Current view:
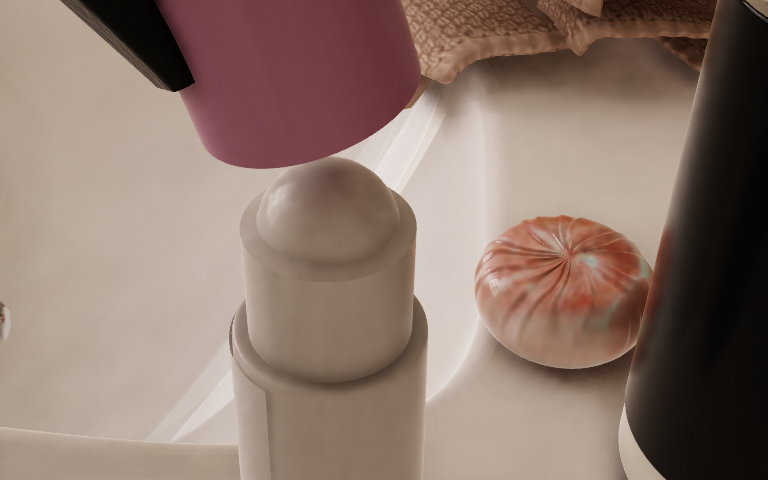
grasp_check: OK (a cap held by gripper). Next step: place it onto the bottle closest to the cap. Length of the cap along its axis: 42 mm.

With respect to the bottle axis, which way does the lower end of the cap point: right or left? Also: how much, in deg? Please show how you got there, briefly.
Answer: Lower end at (309, 98)
10 mm back along its center line: (289, 44)
If it were straight, that would be at (307, 42)
The difference has a component of 18.6 px left
At about 6.56 px/mm, that's 18.6 / 6.56 = 2.8 mm
Its upper end leans asin(2.8 / 10) = 16° that way, so its lower end points right
Answer: right, 16°

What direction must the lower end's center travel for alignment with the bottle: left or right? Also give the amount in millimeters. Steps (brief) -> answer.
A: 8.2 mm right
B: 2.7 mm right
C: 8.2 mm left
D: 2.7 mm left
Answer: Lower end at (309, 98), bottle at (327, 170)
Gap along the axis ≈ 12.5 mm
Pushed straight on, it lands at (311, 163)
Its miss has a component of 16.1 px left
Scale that way ≈ 6.05 px/mm
Offset = 16.1 / 6.05 = 2.7 mm
Answer: B

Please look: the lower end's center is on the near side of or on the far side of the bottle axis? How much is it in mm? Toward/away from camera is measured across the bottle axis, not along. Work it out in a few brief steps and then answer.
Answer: Lower end at (309, 98), bottle at (327, 170)
Gap along the axis ≈ 12.5 mm
Pushed straight on, it lands at (311, 163)
Its miss has a component of 6.8 px to the far side
Scale that way ≈ 3.45 px/mm
Offset = 6.8 / 3.45 = 2.0 mm
Answer: far side, 2.0 mm

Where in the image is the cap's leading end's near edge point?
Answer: (309, 163)

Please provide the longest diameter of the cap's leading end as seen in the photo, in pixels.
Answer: 232 px

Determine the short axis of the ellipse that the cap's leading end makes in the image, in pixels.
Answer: 114 px

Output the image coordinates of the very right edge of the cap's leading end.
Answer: (421, 68)

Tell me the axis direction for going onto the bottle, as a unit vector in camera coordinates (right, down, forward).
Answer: [-0.02, 0.78, 0.63]

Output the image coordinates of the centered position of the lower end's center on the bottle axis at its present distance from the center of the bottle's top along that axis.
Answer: (326, 104)

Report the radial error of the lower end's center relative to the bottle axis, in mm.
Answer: 3.3 mm
